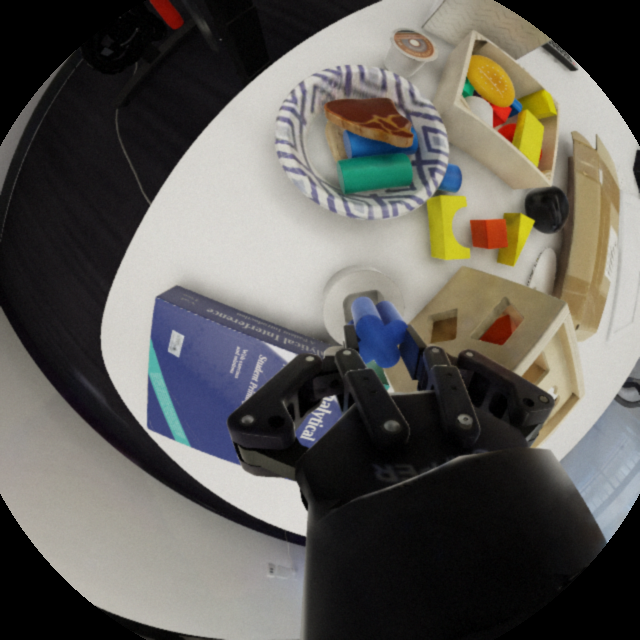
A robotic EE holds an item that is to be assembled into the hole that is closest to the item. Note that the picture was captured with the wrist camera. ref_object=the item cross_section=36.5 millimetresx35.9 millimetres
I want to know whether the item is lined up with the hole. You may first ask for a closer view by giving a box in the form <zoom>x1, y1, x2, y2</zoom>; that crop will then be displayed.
<zoom>310, 260, 420, 370</zoom>
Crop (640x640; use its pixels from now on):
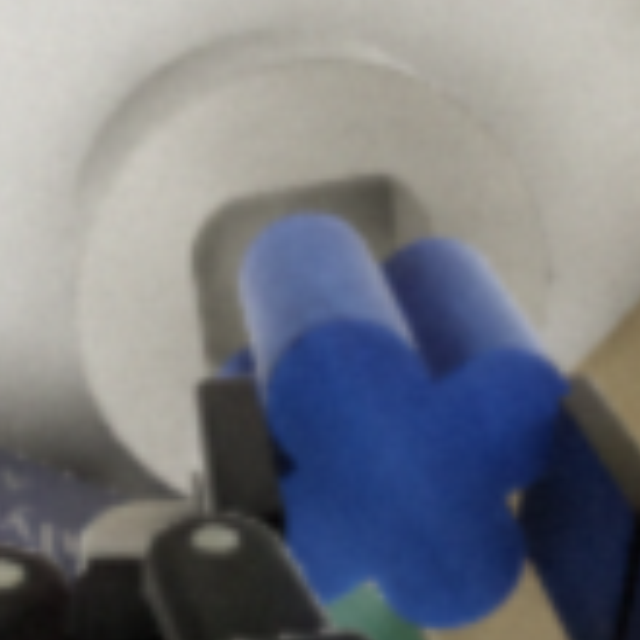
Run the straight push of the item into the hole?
Not yet. Swing the item's rear end 4° right and 2° up in the image, pivoting on its leading end. Twist it 20° counterclockwise, as seen from its rear end. Then guide it straight in.
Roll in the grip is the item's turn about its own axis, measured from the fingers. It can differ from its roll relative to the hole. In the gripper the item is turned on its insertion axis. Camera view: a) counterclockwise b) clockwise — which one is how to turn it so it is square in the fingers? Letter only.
a
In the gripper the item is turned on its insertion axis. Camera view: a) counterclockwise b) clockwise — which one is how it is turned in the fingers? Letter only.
b
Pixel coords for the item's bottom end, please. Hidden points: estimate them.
(353, 349)
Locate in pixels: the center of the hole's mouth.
(319, 303)
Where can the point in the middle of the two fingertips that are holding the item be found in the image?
(388, 444)
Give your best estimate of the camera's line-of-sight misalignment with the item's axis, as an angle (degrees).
24°
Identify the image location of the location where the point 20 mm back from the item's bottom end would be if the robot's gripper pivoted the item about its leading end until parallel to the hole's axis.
(387, 404)
